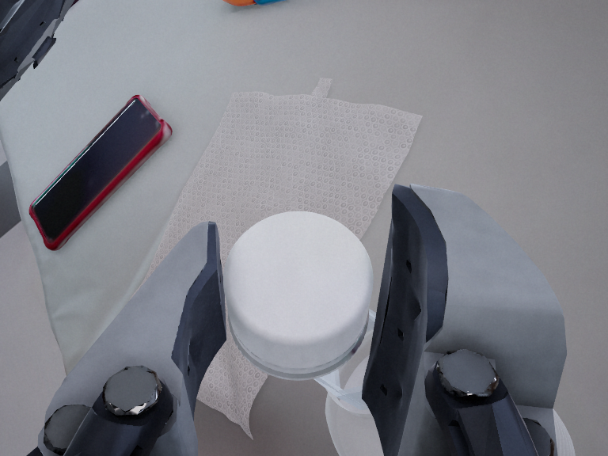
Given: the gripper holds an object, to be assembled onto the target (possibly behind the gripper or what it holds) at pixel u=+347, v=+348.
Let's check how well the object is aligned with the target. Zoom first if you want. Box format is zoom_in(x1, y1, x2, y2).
zoom_in(140, 146, 450, 456)
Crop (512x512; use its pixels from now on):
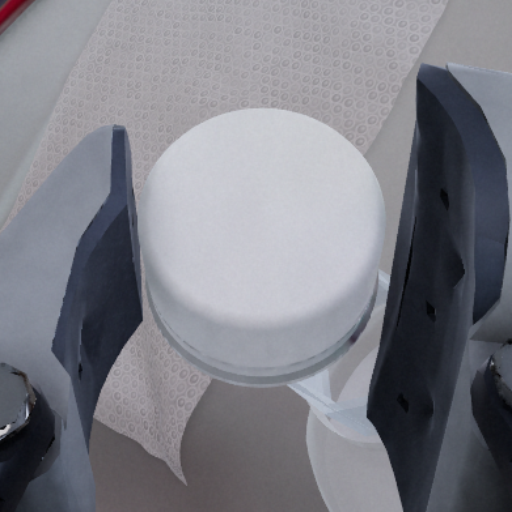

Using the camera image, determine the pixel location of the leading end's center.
(261, 273)

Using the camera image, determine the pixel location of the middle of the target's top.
(343, 333)

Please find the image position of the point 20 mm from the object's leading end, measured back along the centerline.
(260, 209)

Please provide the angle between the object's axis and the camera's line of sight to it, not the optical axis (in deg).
23°

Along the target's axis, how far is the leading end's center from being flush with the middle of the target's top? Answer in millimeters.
30 mm

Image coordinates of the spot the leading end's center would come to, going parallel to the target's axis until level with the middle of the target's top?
(345, 333)

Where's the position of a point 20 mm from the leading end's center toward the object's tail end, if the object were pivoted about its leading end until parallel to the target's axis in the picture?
(189, 221)

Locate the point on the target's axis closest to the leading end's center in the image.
(260, 273)

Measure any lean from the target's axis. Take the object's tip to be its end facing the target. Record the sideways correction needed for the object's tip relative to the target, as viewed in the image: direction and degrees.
Right, 26°

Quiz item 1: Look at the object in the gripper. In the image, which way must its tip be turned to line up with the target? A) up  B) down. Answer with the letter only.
A

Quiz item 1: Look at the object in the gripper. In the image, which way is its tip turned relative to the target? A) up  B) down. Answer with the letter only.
B
